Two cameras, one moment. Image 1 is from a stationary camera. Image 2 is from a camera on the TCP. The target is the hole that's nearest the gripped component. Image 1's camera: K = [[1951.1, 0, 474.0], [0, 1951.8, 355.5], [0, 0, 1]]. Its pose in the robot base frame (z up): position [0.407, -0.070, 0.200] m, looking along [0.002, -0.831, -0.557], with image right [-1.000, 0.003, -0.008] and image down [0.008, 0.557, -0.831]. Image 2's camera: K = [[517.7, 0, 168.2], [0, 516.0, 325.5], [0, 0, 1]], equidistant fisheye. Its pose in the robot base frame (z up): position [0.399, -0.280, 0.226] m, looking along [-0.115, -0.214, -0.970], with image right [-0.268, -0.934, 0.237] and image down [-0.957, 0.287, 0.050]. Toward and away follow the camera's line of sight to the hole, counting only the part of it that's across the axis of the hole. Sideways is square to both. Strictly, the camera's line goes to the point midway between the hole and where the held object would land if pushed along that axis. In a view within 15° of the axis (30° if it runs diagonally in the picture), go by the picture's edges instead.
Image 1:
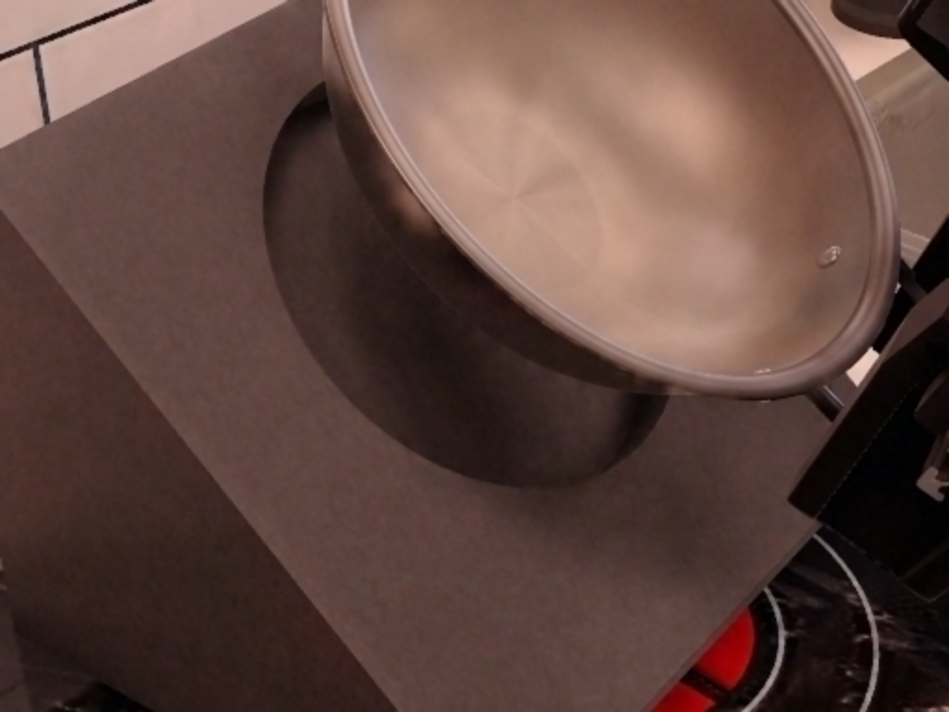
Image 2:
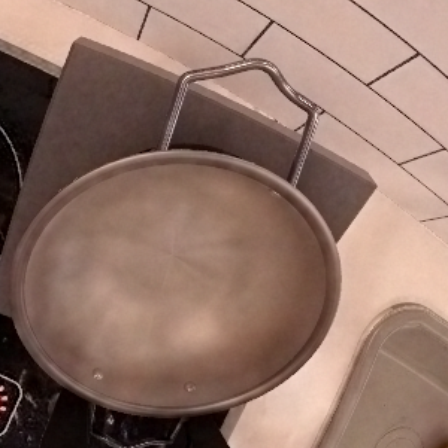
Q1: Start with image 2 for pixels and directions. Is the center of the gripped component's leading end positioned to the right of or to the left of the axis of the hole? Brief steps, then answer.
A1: Leading end at (172, 253), hole at (185, 239)
Gap along the axis ≈ 20.0 mm
Pushed straight in, it lands at (174, 225)
Its miss has a component of 11.6 px to the left
Scale that way ≈ 2.67 px/mm
Offset = 11.6 / 2.67 = 4.3 mm
Answer: Left

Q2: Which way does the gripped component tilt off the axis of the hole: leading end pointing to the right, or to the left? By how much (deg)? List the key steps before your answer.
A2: Leading end at (172, 253)
30 mm back along its center line: (177, 308)
If it were straight, that would be at (168, 307)
The difference has a component of 8.8 px to the right
At about 3.42 px/mm, that's 8.8 / 3.42 = 2.6 mm
Its back end leans asin(2.6 / 30) = 5° that way, so its leading end points to the left
Answer: 5° left

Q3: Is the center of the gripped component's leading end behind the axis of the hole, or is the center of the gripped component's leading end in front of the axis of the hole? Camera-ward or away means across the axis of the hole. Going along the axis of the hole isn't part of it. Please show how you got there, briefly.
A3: Image 2: leading end at (172, 253), hole at (185, 239)
Image 1: leading end at (510, 200), hole at (482, 263)
Let g be the gap along the axis, d the offset away from image 2's camera, and s the offset to the right in image 2
s ≈ -4.3 mm
In image 2 it looks 5.0 mm out along the axis: 0.5 g + 0.86 d + 0.02 s = 5.0
In image 1 it looks -4.2 mm across the axis (down is positive): 0.95 d - 0.31 s = -4.2
Solving: g = 20.2 mm, d = -5.8 mm
Answer: In front

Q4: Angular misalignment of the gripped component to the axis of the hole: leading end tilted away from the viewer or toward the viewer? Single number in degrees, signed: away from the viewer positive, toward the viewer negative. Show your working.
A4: If it were straight, the gripped component would be seen about 32° from end-on
It's seen about 33° from end-on
Its back end leans 33 - 32 = 1° away from the viewer, so its leading end points toward the viewer
Answer: -1

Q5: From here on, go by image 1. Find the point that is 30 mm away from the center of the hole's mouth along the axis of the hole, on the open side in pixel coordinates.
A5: (586, 170)

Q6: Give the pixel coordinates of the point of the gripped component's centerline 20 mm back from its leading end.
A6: (588, 125)

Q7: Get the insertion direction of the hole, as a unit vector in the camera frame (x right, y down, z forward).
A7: [-0.51, 0.42, 0.75]

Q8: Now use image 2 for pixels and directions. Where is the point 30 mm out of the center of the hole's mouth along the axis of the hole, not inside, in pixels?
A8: (183, 285)

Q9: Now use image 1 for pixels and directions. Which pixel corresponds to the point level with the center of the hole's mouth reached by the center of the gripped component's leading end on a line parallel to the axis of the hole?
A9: (444, 261)
